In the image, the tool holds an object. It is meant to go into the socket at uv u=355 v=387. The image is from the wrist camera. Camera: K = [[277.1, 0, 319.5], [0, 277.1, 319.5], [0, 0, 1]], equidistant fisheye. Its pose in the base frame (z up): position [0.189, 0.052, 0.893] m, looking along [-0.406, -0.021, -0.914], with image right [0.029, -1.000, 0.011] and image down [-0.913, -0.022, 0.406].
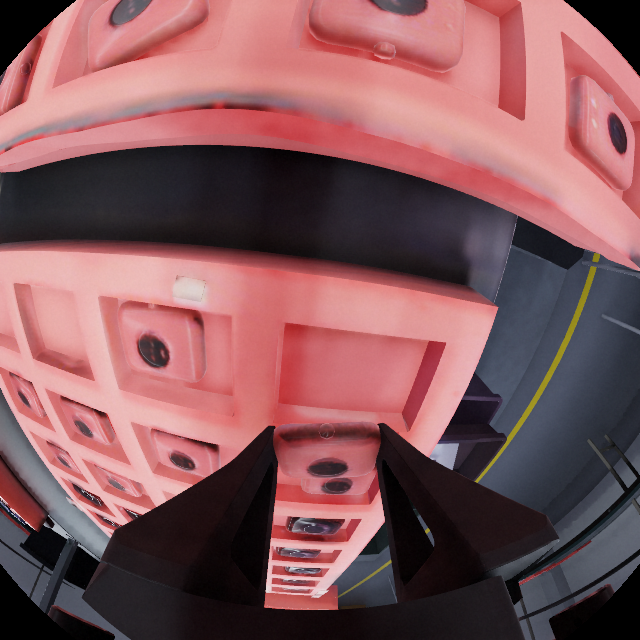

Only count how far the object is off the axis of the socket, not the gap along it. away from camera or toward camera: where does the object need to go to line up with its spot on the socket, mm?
toward camera, 23.4 mm

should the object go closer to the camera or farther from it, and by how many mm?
closer to the camera, 23.4 mm

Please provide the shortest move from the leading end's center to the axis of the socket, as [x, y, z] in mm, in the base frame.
[25.1, -10.1, 0.0]

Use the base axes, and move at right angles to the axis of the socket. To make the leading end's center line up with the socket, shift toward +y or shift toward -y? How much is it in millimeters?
-y, 10.1 mm

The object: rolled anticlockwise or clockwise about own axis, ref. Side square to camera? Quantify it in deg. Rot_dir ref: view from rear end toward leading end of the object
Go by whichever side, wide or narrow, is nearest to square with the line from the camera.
0°

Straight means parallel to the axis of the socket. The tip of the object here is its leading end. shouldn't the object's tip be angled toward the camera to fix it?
no

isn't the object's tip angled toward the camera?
yes

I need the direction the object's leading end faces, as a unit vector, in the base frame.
[0.15, 0.00, -0.99]

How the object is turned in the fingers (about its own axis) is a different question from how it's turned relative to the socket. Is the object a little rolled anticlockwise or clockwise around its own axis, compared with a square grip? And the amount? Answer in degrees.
anticlockwise, 1°

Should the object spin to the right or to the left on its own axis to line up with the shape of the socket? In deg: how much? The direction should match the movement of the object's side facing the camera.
right, 10°

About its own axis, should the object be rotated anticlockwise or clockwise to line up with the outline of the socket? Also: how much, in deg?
clockwise, 10°

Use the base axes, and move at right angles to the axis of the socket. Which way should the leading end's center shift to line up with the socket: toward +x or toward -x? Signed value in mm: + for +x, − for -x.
25.1
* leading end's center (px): (326, 445)
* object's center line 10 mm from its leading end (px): (327, 465)

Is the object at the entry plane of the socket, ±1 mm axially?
no
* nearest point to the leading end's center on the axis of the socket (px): (357, 400)
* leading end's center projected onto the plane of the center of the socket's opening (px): (326, 432)
